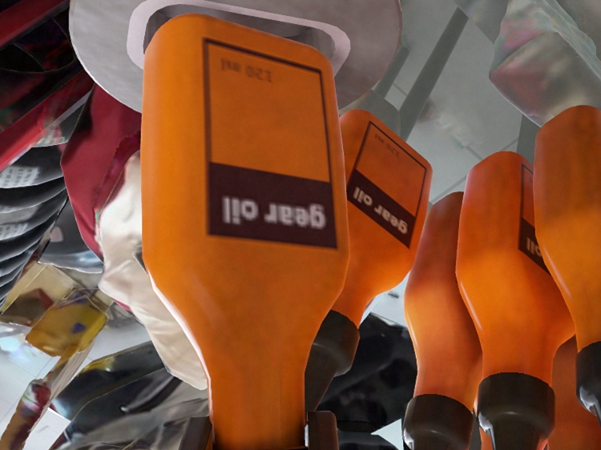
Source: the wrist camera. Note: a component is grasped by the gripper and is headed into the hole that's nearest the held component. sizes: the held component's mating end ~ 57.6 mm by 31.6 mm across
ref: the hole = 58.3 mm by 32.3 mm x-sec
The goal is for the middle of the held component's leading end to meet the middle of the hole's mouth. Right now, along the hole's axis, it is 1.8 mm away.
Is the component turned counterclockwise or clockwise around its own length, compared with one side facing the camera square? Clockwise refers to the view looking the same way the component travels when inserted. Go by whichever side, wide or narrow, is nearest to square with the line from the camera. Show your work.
Across its leading end, its midline runs from (156, 31) to (314, 74)
Square to the camera, that would run from (153, 56) to (326, 52)
So it's rolled about 27° clockwise
Answer: clockwise
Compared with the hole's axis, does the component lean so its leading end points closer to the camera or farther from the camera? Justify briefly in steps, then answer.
If it were straight, the component would be seen about 52° from end-on
It's seen about 55° from end-on
Its back end leans 55 - 52 = 3° farther from the camera, so its leading end points closer to the camera
Answer: closer
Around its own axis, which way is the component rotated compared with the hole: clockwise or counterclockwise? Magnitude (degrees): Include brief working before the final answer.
Across its leading end, its midline runs from (156, 31) to (314, 74)
Matched to the hole, that would run from (153, 41) to (320, 65)
So it's rolled about 11° clockwise
Answer: clockwise, 11°
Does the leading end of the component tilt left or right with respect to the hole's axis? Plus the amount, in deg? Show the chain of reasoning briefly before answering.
Leading end at (240, 54)
50 mm back along its center line: (247, 204)
If it were straight, that would be at (246, 201)
The difference has a component of 1.4 px right
At about 3.57 px/mm, that's 1.4 / 3.57 = 0.4 mm
Its back end leans asin(0.4 / 50) = 0° that way
Answer: 0°
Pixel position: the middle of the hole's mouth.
(240, 51)
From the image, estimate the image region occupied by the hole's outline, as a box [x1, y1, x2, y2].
[142, 4, 334, 88]
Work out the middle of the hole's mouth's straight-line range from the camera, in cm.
20.2 cm
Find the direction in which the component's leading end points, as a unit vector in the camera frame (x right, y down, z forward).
[-0.07, -0.94, 0.32]
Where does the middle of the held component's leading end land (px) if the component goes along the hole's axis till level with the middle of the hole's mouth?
(240, 49)
